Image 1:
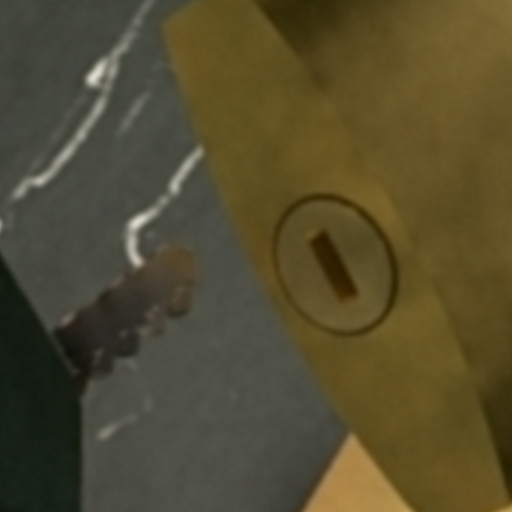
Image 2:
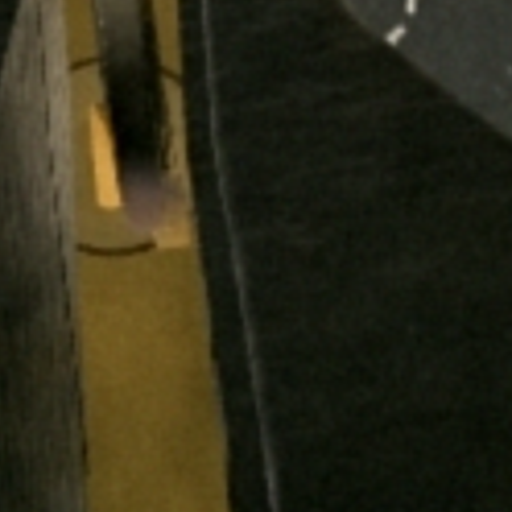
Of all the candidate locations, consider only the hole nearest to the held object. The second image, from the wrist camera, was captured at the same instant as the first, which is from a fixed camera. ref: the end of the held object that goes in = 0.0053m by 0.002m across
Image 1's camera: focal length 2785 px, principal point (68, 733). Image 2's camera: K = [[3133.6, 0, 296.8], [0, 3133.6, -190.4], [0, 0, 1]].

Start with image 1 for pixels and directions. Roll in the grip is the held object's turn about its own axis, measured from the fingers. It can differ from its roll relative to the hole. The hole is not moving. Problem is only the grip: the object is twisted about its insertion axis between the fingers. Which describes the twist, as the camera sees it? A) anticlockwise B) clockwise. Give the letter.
A
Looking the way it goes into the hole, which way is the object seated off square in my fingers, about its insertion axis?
Counterclockwise
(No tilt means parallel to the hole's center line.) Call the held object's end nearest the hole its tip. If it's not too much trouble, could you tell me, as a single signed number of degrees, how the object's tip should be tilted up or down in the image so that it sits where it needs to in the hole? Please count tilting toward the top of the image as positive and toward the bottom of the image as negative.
-5°
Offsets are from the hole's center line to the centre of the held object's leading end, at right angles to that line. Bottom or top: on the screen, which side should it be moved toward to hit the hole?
bottom
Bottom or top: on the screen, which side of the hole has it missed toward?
top
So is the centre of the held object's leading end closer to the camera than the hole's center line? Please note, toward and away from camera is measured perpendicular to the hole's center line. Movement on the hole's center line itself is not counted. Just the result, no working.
no
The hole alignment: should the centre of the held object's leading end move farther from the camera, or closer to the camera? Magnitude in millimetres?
closer, 3 mm
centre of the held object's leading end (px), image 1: (188, 258)
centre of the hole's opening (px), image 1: (333, 266)
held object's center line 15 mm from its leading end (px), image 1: (79, 345)
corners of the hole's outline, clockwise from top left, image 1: (304, 237), (324, 226), (362, 295), (341, 306)
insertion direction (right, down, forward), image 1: [0.61, -0.46, 0.64]
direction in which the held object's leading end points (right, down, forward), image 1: [0.57, -0.54, 0.62]
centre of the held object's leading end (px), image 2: (171, 221)
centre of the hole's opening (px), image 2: (113, 154)
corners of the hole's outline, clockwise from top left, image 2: (87, 104), (128, 98), (140, 204), (99, 209)
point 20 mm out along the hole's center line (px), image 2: (84, 78)
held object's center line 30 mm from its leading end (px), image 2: (130, 42)
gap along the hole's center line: 11 mm
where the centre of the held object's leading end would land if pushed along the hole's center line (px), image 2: (182, 254)
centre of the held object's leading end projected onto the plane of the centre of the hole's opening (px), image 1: (267, 212)
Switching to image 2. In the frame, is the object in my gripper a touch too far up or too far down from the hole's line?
down
